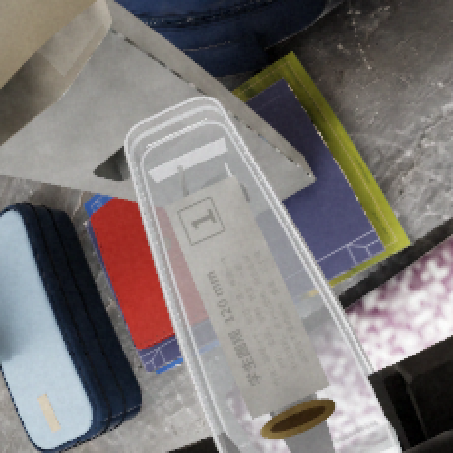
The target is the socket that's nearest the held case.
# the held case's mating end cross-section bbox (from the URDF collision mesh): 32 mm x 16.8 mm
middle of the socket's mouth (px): (141, 151)
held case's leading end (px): (171, 120)
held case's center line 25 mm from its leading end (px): (199, 186)
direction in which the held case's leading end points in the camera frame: [-0.40, -0.90, 0.18]
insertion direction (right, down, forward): [-0.41, -0.90, 0.14]
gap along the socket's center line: 1 mm
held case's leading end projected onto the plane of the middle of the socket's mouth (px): (169, 116)
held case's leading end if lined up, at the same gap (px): (142, 154)
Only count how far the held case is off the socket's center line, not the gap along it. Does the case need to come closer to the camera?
No.
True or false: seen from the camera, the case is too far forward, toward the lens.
True
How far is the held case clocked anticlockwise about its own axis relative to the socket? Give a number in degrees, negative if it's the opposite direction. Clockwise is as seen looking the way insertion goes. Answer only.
-21
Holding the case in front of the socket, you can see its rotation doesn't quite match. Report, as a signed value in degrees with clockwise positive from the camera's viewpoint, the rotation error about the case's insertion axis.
+21 degrees
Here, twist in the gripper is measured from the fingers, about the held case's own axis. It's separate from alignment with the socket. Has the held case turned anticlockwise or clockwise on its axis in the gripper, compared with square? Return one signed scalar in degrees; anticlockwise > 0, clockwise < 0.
-10
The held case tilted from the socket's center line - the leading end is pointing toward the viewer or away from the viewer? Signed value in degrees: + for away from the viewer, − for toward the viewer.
3
